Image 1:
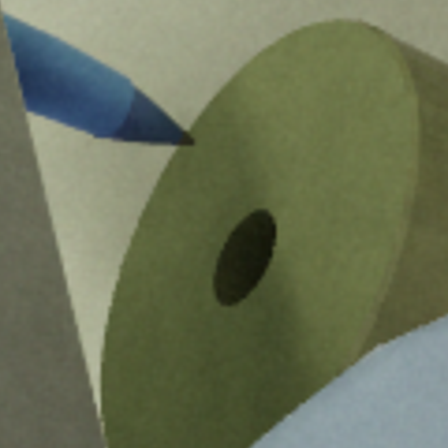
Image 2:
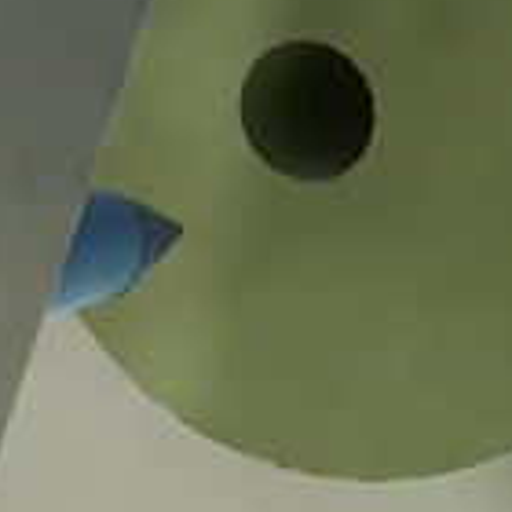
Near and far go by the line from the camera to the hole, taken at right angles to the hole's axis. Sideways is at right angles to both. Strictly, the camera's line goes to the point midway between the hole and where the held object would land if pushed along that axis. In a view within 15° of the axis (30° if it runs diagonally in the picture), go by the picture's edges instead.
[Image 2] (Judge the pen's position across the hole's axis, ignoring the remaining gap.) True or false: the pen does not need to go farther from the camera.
True
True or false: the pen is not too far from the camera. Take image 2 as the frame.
False
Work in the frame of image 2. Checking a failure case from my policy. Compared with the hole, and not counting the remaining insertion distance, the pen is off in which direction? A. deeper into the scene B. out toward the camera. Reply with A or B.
A
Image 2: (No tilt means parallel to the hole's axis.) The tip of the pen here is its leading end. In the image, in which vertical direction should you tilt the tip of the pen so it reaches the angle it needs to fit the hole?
Up
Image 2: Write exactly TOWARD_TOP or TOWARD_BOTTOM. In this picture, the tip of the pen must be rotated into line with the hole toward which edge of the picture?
TOWARD_TOP
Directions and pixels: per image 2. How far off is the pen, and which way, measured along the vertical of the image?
5 mm toward the bottom
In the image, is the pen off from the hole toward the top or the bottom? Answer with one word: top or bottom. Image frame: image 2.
bottom
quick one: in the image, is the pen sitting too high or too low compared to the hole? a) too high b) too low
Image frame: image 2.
b
